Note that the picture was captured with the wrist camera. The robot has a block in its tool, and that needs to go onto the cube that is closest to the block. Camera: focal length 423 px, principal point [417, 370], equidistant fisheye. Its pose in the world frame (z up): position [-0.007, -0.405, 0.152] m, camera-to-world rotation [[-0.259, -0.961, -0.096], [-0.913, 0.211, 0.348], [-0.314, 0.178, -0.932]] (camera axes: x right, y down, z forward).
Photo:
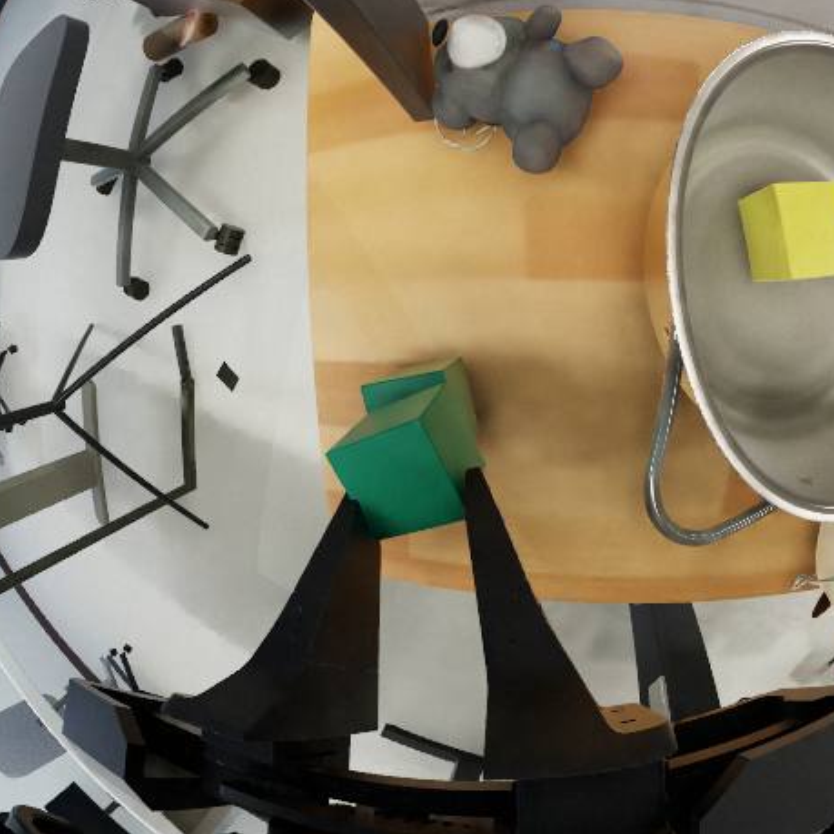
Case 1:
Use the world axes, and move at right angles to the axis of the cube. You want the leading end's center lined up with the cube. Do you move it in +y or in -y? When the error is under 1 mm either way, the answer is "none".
+y

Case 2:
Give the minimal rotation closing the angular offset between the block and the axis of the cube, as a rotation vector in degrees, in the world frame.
[0, 6, 0]

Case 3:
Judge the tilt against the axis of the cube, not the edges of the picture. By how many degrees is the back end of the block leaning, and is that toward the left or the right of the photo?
2°, toward the right.

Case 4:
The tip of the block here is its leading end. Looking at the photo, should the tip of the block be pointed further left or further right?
It should be pointed further right.

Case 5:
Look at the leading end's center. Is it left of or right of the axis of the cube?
right

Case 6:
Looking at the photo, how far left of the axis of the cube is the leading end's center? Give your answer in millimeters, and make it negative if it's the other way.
-6.8

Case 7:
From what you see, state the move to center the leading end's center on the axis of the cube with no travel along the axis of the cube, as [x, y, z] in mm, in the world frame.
[5.3, 5.5, 0.0]

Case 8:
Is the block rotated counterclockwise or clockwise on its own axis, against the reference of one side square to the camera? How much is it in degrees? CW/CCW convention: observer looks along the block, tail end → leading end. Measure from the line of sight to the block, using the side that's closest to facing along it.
clockwise, 34°

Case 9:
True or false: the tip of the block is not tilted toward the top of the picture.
False

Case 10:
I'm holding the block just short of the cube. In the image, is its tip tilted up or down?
Up

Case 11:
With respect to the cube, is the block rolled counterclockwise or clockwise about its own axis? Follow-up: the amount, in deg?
counterclockwise, 12°

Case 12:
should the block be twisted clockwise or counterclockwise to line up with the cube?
clockwise

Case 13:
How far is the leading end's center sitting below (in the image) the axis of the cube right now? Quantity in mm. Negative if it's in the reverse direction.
+3.6

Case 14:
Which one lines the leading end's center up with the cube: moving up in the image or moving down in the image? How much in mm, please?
up, 3.6 mm

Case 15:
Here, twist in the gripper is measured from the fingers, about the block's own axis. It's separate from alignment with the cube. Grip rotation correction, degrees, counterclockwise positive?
-11°

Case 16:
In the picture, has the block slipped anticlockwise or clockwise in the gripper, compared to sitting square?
anticlockwise
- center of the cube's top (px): [409, 422]
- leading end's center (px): [425, 439]
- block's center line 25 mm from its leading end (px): [400, 479]
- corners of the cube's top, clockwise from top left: [358, 385], [442, 369], [462, 459], [380, 468]
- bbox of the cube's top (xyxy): [358, 369, 462, 468]
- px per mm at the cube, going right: 2.9
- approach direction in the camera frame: [0.31, -0.18, 0.93]
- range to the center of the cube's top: 13.7 cm
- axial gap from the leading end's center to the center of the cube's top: 4.2 mm
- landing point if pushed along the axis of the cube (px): [429, 435]
